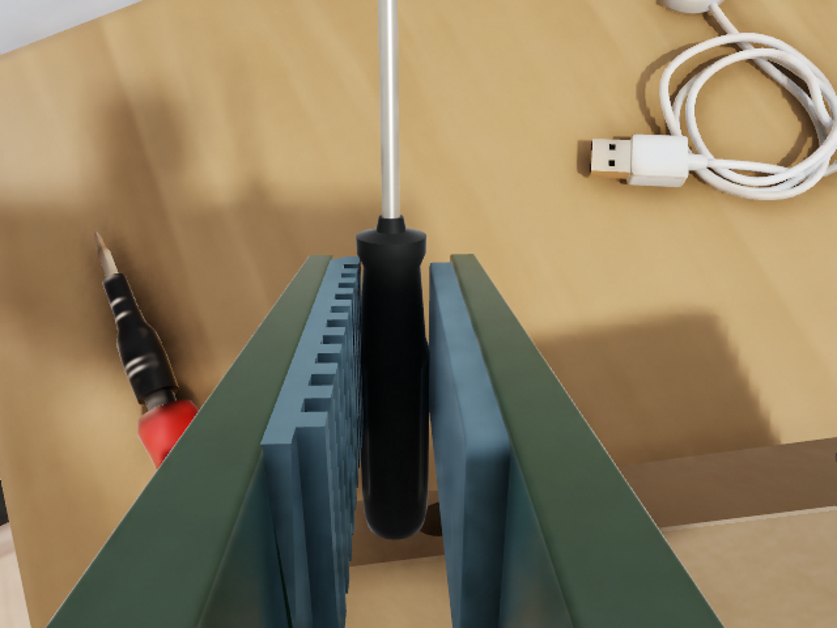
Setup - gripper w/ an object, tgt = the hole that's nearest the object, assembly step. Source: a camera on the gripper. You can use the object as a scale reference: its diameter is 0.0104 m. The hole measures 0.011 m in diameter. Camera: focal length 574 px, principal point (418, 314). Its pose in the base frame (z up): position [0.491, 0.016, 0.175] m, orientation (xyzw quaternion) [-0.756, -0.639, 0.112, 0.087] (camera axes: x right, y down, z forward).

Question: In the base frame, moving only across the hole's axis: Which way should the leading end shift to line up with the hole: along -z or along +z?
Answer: -z

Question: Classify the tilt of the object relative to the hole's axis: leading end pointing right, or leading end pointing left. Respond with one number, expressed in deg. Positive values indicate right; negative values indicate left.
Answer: -9

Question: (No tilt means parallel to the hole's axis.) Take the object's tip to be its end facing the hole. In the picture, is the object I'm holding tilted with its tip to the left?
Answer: Yes

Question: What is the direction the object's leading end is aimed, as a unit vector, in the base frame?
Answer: [0.77, -0.16, -0.61]

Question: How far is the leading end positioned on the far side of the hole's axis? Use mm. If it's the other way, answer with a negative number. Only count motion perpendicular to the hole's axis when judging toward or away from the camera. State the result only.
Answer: -10

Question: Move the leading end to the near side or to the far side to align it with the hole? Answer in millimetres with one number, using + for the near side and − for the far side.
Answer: -10

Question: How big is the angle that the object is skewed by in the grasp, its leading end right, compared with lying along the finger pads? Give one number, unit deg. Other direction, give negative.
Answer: 0

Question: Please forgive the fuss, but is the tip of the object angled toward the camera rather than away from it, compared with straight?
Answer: No

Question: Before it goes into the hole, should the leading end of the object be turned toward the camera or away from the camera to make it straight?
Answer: toward

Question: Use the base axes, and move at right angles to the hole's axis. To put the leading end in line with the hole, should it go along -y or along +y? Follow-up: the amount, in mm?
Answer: +y, 8 mm

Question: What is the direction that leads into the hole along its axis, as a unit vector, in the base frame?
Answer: [0.87, 0.00, -0.49]
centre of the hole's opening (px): (445, 517)
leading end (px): (395, 523)
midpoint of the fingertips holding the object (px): (393, 334)
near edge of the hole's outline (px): (449, 535)
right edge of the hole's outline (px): (474, 511)
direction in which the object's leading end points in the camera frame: [0.00, 0.93, 0.38]
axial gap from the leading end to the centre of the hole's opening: 7 mm
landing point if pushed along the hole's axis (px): (403, 562)
